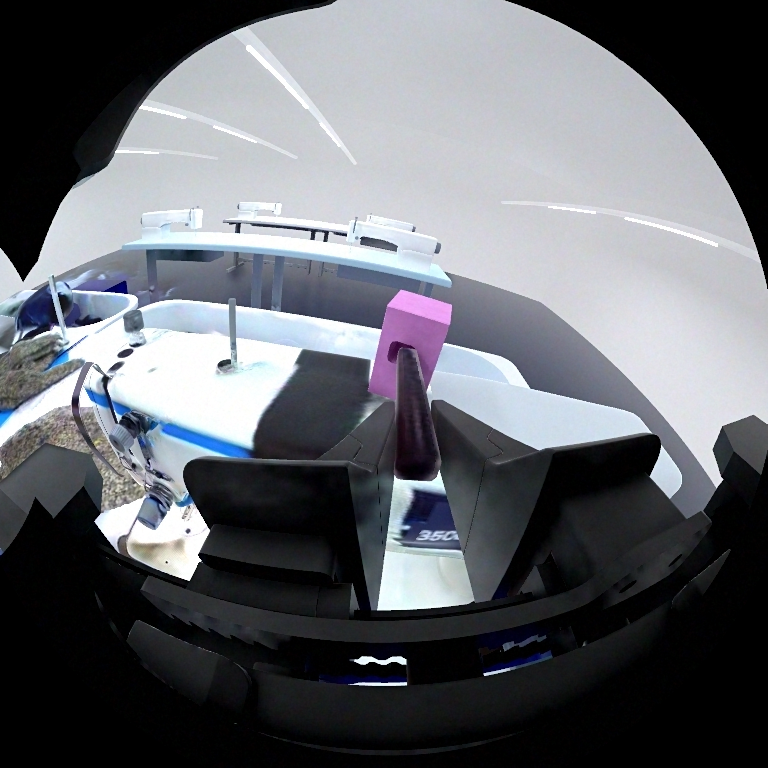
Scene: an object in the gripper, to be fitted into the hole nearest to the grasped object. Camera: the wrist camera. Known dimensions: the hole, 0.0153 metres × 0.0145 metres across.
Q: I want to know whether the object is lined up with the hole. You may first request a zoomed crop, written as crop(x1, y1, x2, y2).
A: crop(370, 300, 470, 400)
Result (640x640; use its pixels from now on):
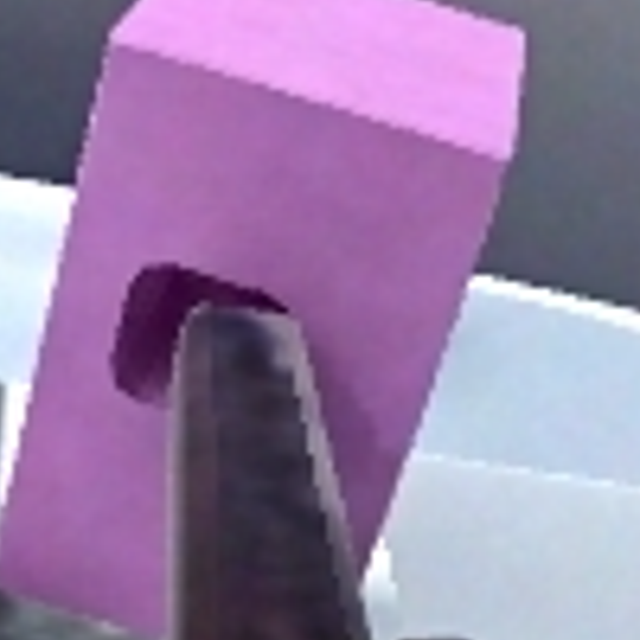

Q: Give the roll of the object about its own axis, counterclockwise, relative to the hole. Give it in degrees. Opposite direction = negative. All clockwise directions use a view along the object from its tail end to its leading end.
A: 7

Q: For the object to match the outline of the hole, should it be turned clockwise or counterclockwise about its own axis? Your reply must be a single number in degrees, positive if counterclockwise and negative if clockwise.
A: -7

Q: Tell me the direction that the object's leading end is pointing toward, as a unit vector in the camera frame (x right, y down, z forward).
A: [0.03, -0.51, 0.86]

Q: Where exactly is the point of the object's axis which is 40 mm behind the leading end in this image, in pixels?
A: (259, 598)

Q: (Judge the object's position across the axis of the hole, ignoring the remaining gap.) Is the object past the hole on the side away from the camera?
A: No

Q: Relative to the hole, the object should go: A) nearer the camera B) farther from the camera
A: B

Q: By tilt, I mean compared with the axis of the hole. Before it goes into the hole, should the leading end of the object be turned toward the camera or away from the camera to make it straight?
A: toward

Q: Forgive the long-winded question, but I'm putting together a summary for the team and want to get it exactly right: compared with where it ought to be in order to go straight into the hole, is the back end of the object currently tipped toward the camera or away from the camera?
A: Toward

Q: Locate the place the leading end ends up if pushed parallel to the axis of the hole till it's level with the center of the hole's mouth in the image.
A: (241, 342)

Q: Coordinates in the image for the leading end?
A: (235, 356)

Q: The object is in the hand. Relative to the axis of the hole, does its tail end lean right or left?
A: right

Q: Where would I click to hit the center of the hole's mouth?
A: (199, 348)
